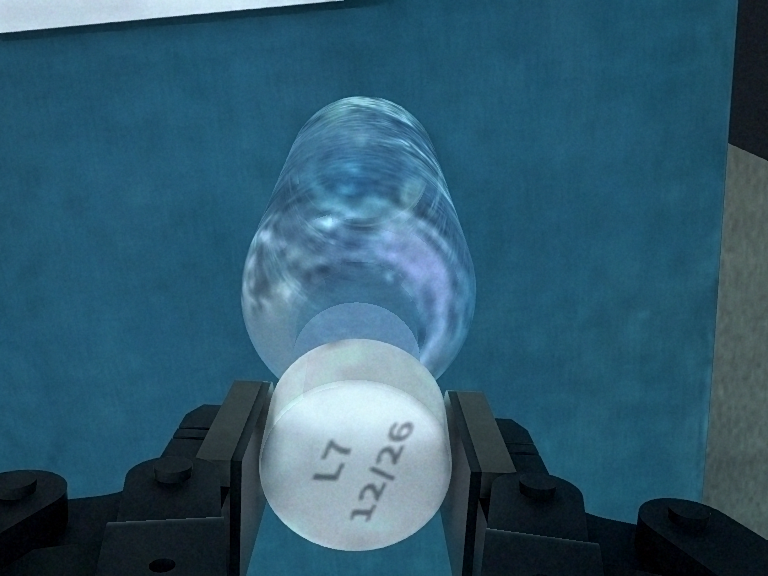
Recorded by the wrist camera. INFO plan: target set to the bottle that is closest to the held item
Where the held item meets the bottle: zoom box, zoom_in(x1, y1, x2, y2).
zoom_in(160, 220, 480, 540)
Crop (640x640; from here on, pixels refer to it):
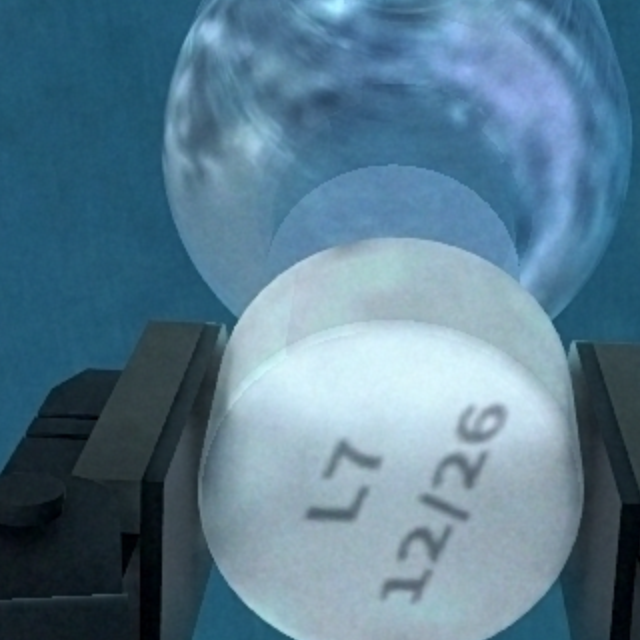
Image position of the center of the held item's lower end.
(395, 399)
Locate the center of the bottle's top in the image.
(393, 284)
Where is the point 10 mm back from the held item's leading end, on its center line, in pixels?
(393, 455)
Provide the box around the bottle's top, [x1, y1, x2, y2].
[267, 167, 519, 396]
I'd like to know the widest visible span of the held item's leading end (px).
354
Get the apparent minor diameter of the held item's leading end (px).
315
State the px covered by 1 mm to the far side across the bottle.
8.9
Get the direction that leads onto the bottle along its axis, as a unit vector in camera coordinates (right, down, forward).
[-0.02, -0.34, 0.94]
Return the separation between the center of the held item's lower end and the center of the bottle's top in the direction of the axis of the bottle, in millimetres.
20.5
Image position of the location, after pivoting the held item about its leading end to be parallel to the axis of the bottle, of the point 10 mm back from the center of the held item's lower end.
(394, 457)
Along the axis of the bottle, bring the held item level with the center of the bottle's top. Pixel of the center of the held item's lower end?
(396, 301)
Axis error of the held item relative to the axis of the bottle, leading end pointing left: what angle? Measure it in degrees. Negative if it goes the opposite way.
0
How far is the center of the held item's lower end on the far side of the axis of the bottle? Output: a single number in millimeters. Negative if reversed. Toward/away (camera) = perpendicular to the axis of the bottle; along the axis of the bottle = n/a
1.9
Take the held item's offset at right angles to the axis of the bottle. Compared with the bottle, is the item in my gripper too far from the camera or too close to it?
It's too far from the camera.
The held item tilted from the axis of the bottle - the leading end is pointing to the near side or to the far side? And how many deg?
1° to the far side
